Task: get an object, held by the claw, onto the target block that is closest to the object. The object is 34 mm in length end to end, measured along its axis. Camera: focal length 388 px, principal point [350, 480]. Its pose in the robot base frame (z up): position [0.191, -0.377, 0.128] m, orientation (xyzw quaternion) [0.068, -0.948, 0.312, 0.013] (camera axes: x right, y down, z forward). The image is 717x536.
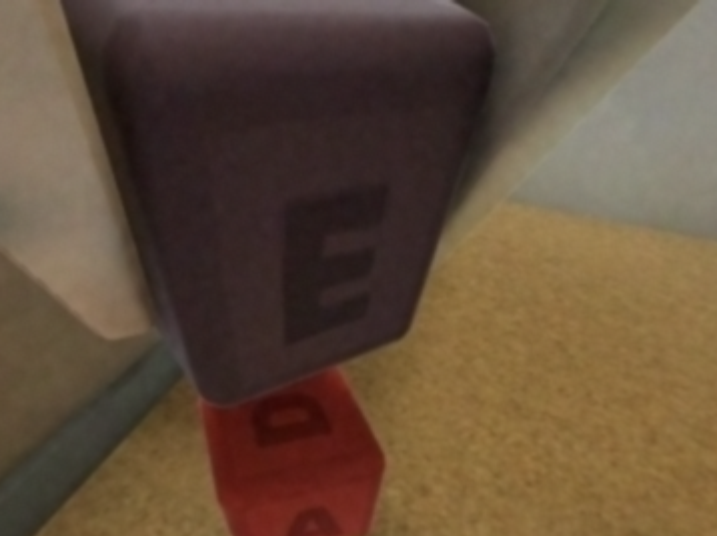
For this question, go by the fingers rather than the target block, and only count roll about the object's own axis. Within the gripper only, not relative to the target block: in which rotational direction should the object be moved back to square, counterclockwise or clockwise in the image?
Clockwise

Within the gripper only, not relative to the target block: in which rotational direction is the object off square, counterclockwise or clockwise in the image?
Counterclockwise

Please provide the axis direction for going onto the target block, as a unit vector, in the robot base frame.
[0.00, 0.00, -1.00]

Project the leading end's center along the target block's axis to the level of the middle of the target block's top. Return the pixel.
[279, 417]

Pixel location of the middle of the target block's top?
[287, 417]

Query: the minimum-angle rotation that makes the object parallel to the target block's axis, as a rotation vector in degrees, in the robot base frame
[6, 5, 0]

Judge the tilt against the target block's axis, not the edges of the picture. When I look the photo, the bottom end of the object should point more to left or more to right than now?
right

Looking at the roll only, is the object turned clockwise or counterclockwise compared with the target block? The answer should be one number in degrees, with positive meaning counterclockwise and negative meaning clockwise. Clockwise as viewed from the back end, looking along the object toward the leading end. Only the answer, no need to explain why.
15

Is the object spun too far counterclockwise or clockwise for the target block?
Counterclockwise

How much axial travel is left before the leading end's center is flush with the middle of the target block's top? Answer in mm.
23.9 mm

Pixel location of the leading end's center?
[267, 309]

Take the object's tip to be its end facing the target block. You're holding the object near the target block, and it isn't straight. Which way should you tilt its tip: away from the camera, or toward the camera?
toward

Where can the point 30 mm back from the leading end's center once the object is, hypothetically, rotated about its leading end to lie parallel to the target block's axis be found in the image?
[235, 19]

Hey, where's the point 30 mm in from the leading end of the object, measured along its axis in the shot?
[251, 30]

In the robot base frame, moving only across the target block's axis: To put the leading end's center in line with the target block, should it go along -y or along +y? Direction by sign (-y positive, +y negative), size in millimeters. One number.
0.2

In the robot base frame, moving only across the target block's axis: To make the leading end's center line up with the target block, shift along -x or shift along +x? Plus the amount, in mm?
-x, 1.6 mm

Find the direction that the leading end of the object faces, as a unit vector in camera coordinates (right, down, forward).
[-0.13, 0.48, 0.86]

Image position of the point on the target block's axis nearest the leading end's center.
[277, 310]
